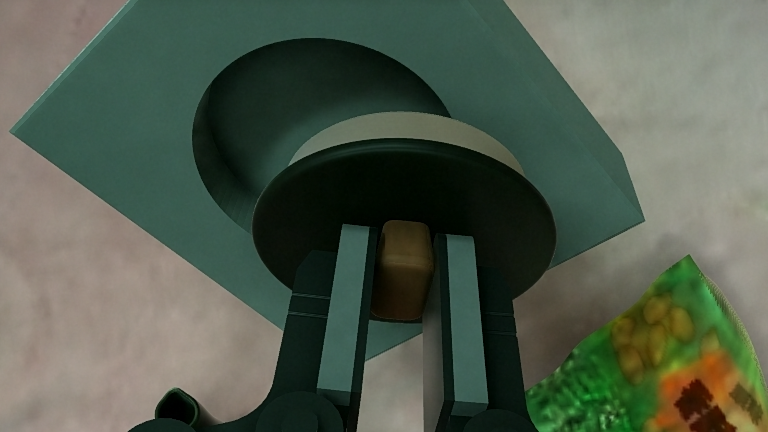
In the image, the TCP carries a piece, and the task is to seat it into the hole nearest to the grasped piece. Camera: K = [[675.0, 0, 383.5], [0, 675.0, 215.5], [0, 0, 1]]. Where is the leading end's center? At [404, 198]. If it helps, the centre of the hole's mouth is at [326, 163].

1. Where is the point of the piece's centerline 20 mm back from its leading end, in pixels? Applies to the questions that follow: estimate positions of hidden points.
[400, 277]
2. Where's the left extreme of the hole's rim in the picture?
[192, 142]
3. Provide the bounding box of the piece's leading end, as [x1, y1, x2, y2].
[284, 109, 527, 265]
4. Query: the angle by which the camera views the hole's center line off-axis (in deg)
37 degrees
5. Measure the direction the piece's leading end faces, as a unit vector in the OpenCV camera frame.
[0.06, -0.79, 0.61]
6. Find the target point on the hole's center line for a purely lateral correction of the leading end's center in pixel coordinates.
[314, 217]
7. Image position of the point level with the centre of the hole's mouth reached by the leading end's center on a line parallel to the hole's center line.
[408, 144]
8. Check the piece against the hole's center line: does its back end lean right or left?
Right
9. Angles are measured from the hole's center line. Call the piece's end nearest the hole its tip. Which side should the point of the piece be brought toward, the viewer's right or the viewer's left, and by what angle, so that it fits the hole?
The viewer's right, 2°
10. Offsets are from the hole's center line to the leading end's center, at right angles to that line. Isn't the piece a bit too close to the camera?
Yes
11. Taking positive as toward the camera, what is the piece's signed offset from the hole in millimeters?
+9.3 mm
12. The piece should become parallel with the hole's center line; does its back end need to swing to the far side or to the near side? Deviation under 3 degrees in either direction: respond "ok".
Near side
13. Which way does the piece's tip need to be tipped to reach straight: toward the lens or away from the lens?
Away from the lens, by 12°.
